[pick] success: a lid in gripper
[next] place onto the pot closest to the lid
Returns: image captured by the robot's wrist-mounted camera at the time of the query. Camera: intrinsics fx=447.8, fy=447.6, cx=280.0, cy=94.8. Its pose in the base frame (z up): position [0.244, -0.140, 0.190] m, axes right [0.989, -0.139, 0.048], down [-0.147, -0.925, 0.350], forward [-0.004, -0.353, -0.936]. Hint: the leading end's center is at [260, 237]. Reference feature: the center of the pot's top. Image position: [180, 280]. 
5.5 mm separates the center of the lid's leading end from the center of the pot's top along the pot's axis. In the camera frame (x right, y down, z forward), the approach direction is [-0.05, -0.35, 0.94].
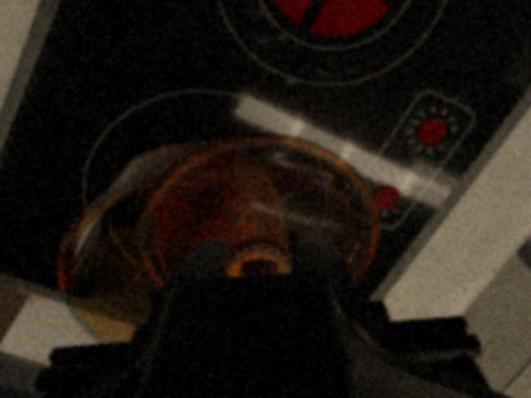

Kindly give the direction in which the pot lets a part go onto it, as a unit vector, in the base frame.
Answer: [0.00, 0.00, -1.00]

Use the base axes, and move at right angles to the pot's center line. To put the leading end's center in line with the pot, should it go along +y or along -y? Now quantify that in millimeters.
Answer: 18.2 mm -y

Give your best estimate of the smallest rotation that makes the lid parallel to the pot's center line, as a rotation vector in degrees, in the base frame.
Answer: [-3, 0, 0]

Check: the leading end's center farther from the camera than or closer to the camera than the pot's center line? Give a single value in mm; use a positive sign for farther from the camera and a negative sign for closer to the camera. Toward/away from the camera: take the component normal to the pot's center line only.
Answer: -26.6

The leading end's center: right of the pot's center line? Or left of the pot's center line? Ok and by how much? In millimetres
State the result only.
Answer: 26.7 mm right
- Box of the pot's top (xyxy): [63, 182, 292, 361]
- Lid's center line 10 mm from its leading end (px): [260, 258]
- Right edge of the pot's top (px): [292, 288]
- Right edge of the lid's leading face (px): [375, 245]
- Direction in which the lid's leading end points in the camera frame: [-0.06, -0.40, 0.91]
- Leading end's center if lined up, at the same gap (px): [178, 291]
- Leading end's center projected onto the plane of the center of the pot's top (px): [260, 227]
